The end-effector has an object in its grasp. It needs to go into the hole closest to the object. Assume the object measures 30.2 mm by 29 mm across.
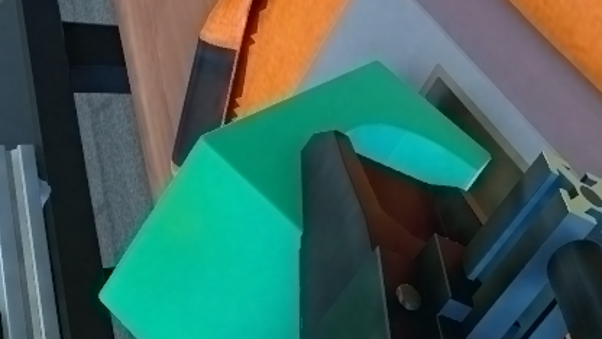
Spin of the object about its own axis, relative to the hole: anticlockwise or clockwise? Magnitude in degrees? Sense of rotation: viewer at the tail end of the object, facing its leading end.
1.3° clockwise
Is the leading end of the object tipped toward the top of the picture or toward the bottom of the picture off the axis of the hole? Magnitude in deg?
14.7° up
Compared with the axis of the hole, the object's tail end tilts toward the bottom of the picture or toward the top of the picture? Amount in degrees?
14.7° down
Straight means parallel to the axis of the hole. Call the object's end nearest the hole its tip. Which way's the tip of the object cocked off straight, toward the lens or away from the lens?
Away
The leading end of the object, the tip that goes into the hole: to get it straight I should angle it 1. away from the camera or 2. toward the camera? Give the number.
2
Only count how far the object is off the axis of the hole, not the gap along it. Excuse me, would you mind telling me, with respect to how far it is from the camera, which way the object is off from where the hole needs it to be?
Too far from the camera
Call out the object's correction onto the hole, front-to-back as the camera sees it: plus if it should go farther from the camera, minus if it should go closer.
-3.9 mm
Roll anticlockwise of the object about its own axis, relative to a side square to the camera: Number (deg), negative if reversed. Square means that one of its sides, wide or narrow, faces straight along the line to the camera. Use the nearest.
16.6
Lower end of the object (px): (391, 165)
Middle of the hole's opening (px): (442, 184)
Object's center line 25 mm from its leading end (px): (334, 206)
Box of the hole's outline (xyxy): [365, 75, 530, 300]
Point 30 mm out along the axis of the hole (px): (330, 194)
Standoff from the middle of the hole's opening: 10.0 mm
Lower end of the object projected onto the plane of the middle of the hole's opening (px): (425, 163)
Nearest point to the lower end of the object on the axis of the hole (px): (407, 187)
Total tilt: 24.1°
